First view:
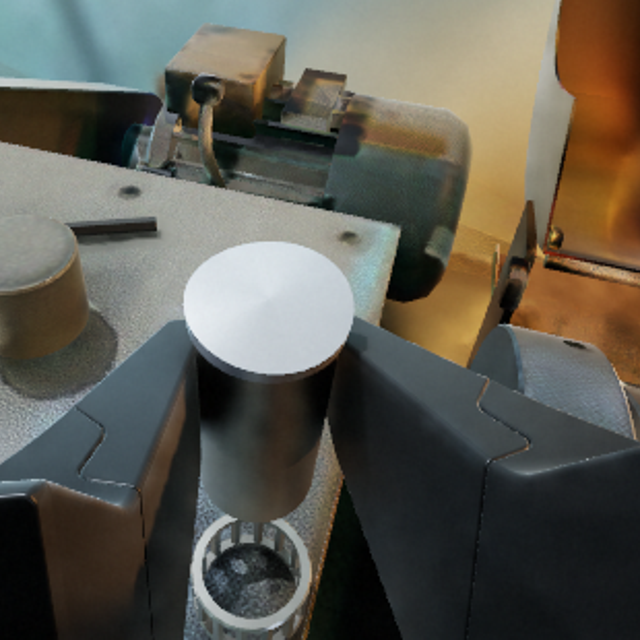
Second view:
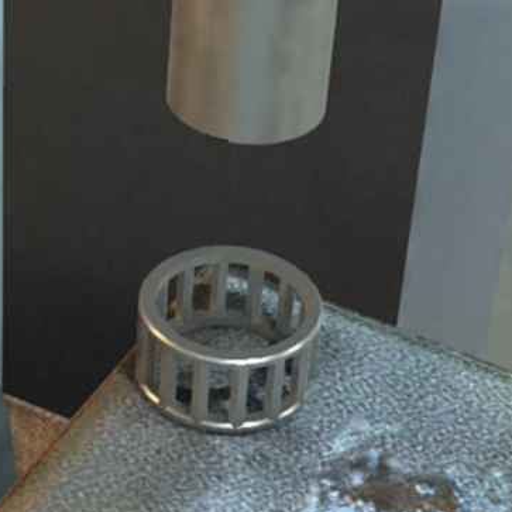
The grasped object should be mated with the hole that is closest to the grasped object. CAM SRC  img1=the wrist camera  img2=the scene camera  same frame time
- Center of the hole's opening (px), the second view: [231, 301]
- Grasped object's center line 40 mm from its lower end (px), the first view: [266, 327]
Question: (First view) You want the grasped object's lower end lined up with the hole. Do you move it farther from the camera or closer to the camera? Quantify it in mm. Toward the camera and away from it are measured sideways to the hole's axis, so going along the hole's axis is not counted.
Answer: Closer, 2 mm
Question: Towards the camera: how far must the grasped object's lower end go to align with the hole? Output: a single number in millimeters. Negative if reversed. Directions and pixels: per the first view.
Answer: +2
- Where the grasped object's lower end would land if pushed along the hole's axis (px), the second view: [229, 311]
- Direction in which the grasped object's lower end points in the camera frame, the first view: [-0.02, 0.70, 0.72]
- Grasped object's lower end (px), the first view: [256, 467]
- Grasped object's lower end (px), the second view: [245, 104]
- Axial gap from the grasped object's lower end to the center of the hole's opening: 34 mm
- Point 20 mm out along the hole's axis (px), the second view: [241, 182]
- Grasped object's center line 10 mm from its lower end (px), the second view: [252, 34]
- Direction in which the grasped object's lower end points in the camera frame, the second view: [-0.14, 0.79, 0.60]
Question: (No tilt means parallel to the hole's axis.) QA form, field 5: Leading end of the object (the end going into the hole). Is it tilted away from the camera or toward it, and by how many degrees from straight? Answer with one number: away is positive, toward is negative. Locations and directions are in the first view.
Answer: 4°
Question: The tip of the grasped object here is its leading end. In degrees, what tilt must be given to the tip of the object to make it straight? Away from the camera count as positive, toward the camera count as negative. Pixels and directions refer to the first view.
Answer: -4°
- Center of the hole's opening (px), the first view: [251, 565]
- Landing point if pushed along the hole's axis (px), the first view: [251, 555]
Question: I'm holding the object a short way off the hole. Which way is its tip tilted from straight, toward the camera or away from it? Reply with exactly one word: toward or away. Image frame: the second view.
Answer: toward
